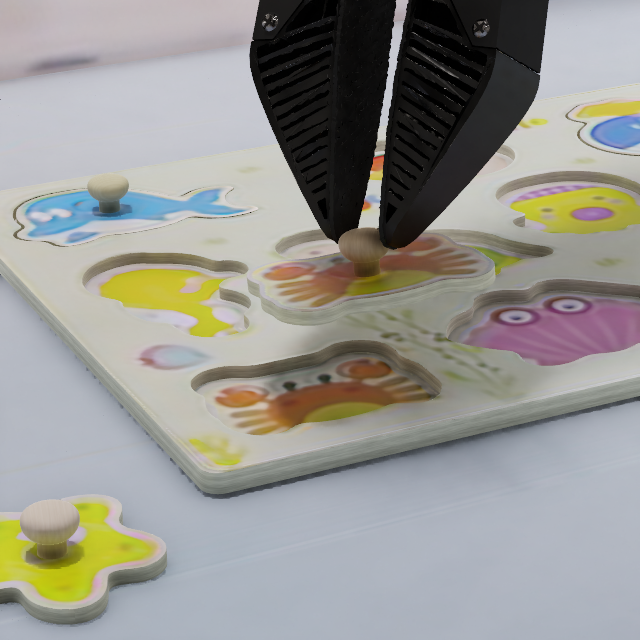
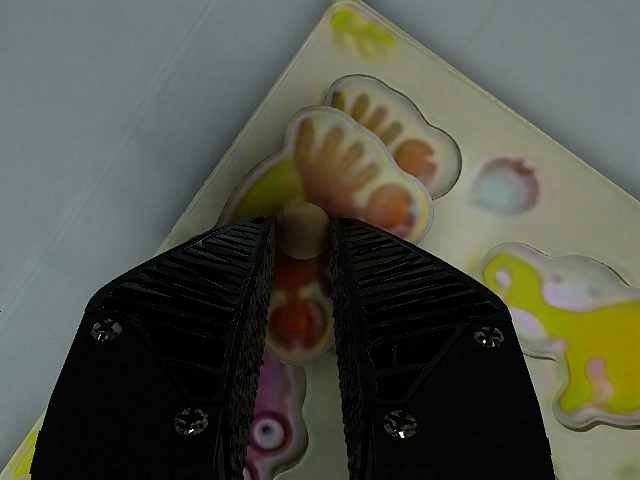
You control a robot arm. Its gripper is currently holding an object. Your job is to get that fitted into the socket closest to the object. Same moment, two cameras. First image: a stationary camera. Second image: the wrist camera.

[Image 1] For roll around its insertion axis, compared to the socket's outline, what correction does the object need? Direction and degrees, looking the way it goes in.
Counterclockwise 3°

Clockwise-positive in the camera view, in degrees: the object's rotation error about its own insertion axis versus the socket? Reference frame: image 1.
3°

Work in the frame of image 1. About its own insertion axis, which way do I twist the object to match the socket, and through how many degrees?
Counterclockwise, through 3 degrees.

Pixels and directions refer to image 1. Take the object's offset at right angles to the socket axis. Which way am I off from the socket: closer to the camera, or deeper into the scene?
Deeper into the scene.

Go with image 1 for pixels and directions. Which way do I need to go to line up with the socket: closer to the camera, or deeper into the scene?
Closer to the camera.

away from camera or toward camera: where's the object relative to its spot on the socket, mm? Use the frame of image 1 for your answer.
away from camera, 4.9 mm

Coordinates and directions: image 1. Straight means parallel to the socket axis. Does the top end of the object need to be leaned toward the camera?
Yes

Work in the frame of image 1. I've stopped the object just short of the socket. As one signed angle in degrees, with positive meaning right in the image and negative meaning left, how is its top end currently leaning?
-4°

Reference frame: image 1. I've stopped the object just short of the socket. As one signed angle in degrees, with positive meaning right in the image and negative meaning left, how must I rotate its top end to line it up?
4°

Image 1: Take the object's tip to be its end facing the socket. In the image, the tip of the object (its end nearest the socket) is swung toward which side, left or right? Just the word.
right

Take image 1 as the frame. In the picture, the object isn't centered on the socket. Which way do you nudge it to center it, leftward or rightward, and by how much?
Leftward, 14.7 mm

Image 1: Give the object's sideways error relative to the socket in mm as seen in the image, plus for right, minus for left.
+14.7 mm
